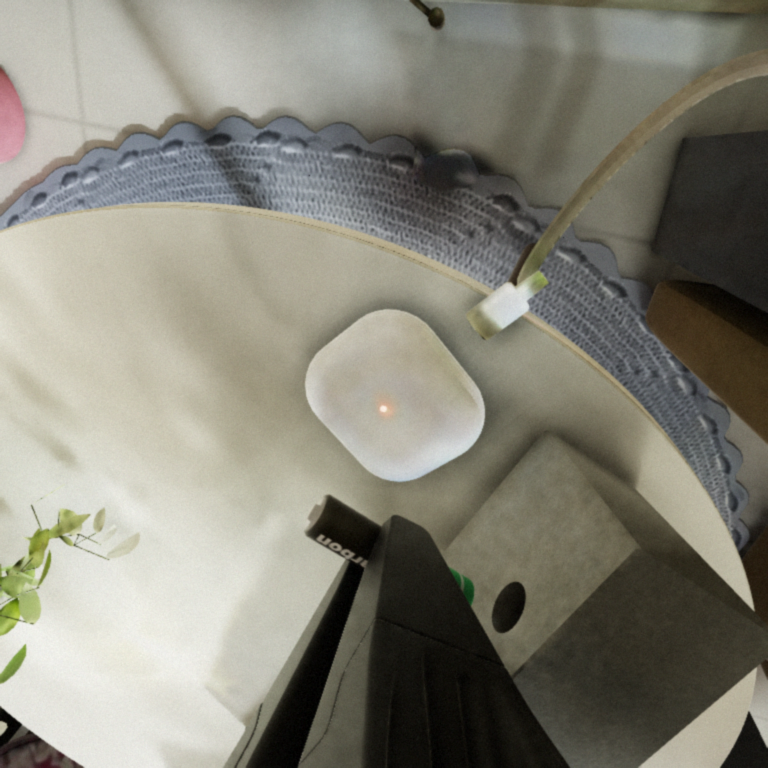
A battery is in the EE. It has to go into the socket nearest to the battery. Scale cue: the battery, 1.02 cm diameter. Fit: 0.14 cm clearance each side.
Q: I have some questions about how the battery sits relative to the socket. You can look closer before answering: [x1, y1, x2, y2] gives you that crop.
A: [320, 500, 560, 740]
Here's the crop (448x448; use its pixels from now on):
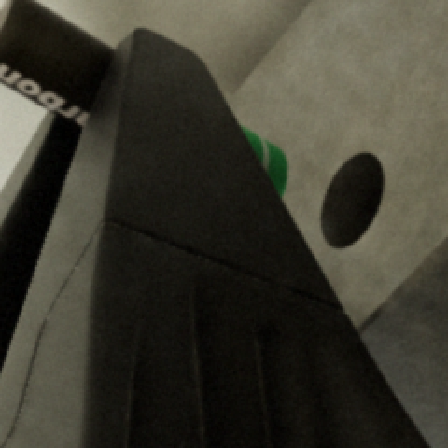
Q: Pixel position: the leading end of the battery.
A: (264, 186)
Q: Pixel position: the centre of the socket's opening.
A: (351, 199)
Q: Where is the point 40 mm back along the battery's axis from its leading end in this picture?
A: (13, 38)
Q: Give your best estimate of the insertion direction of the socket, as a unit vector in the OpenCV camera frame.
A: [0.83, 0.55, 0.10]
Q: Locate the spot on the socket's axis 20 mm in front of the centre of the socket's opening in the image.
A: (230, 124)
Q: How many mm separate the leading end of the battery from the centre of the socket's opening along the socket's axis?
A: 12.5 mm
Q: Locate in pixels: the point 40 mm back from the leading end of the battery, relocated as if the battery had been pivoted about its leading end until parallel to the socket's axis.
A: (7, 28)
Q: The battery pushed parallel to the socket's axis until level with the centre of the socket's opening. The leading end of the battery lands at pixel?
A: (340, 232)
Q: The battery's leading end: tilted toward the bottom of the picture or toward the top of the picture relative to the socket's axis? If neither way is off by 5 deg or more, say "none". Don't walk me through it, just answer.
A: none
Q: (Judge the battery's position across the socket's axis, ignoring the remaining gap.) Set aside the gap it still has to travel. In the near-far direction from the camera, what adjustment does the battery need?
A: Move it farther from the camera.
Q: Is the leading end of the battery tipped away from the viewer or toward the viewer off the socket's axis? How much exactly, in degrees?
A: Away, 8 deg
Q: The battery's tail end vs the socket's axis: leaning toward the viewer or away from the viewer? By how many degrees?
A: Toward, 8 deg
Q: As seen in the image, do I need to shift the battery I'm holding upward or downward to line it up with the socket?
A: upward
